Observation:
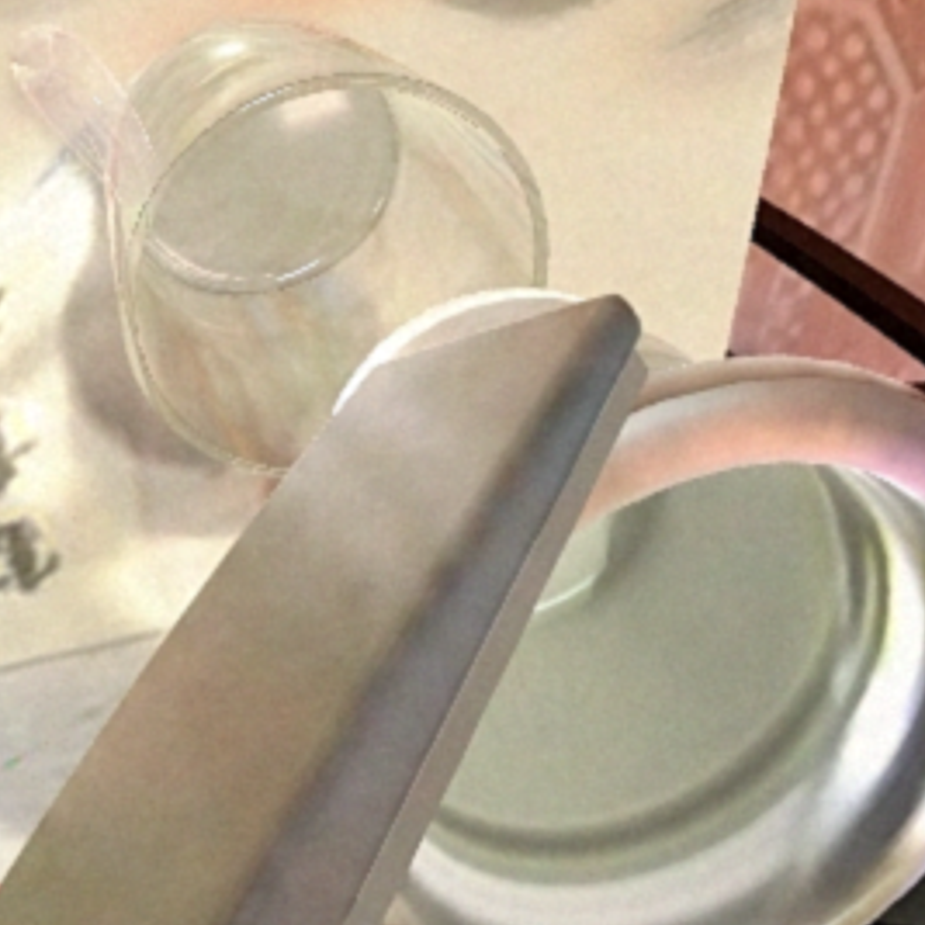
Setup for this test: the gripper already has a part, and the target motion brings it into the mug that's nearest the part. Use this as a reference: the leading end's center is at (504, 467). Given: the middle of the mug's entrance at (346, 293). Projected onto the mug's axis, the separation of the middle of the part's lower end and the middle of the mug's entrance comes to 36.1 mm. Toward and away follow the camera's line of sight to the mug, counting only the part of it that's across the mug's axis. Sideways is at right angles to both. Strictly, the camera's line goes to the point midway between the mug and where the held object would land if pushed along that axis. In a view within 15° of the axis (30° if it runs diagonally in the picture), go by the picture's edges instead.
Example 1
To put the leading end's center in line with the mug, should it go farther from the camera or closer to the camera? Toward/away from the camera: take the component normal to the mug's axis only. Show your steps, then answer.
Leading end at (504, 467), mug at (346, 293)
Gap along the axis ≈ 36.1 mm
Pushed straight in, it lands at (422, 355)
Its miss has a component of 93.9 px farther from the camera
Scale that way ≈ 4.99 px/mm
Offset = 93.9 / 4.99 = 18.8 mm
Answer: Closer
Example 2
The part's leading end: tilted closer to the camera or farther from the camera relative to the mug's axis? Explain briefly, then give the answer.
If it were straight, the part would be seen about 42° from end-on
It's seen about 28° from end-on
Its rear end leans 42 - 28 = 14° closer to the camera, so its leading end points farther from the camera
Answer: Farther
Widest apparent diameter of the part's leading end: 367 px
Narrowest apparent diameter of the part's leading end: 323 px
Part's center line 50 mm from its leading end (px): (632, 654)
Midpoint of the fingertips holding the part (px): (754, 696)
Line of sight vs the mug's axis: 29°
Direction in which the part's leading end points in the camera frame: [-0.31, -0.50, 0.81]
